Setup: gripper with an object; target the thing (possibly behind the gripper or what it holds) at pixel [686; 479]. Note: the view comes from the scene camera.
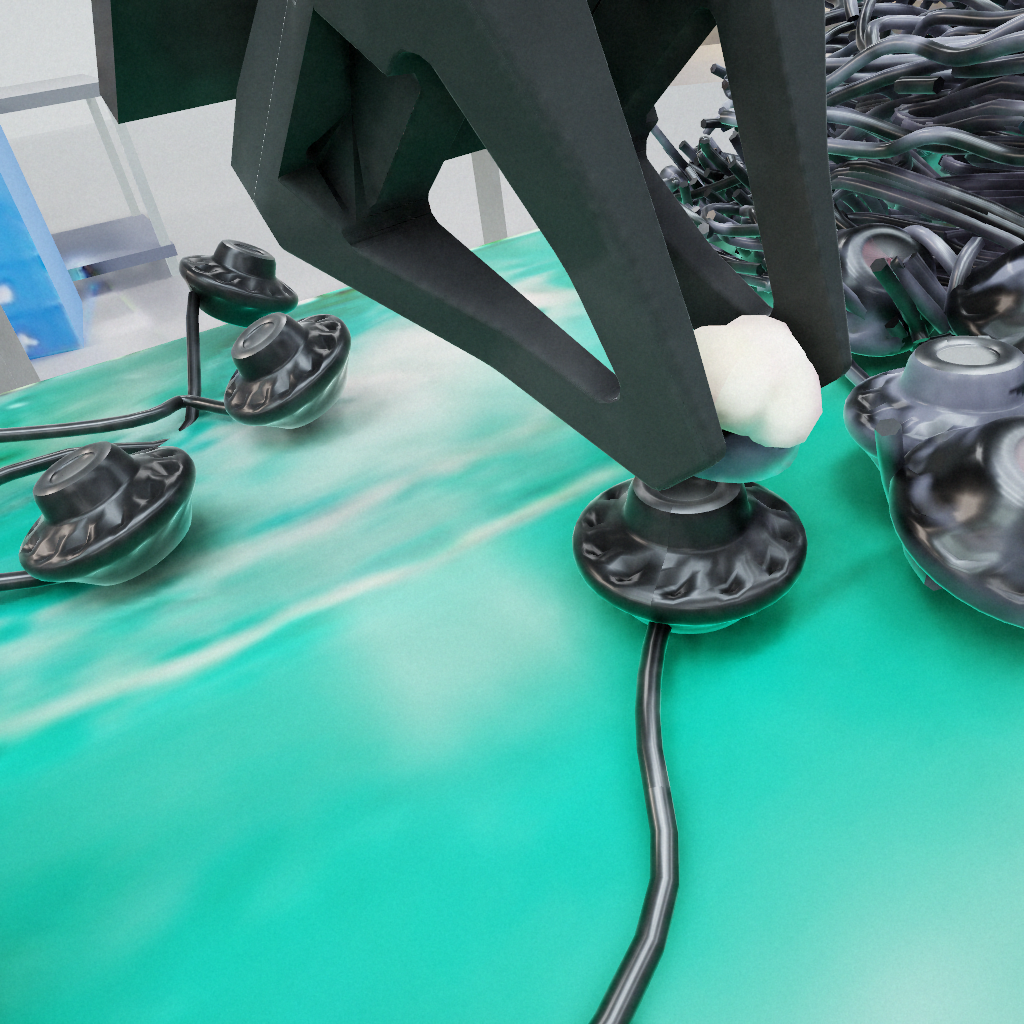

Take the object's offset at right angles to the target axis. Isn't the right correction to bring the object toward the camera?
Yes

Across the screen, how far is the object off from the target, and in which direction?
5.2 mm to the right

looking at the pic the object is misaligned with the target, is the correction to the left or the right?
to the left

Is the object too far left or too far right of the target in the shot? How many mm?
Right, 5.2 mm

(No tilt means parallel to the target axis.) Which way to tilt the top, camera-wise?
Away from the camera.

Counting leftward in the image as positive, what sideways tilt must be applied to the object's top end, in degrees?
9°

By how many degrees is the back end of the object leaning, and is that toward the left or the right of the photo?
9°, toward the right.
